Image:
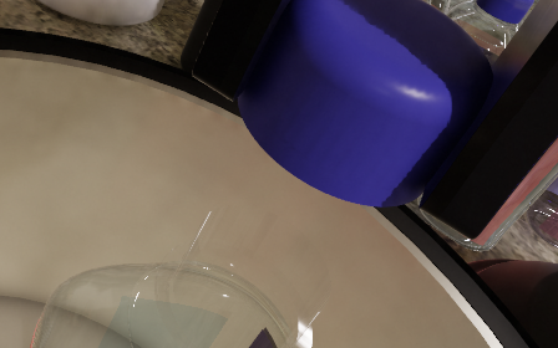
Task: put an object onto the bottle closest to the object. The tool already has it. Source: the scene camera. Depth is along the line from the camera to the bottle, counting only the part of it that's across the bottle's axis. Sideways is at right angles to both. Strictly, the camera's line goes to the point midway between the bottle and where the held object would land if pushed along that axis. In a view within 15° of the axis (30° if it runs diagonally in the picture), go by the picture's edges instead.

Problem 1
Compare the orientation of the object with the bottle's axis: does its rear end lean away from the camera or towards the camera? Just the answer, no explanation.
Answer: Towards
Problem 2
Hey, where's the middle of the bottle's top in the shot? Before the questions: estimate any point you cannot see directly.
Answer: [264, 257]
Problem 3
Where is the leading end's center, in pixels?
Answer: [332, 128]
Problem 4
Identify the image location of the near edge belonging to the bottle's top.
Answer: [237, 300]
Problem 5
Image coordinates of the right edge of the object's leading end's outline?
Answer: [427, 185]
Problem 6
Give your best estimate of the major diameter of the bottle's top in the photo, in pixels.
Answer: 151 px
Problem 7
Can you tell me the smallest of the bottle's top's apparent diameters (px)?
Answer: 93 px
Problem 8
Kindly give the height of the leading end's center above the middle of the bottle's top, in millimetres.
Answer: 30 mm
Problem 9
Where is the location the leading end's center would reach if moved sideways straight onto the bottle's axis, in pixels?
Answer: [345, 132]
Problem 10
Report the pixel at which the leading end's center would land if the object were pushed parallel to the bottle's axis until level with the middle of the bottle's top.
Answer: [252, 253]
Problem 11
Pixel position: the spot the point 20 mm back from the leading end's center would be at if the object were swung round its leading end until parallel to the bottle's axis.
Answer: [400, 20]
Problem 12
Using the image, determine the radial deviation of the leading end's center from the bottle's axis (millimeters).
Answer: 2 mm
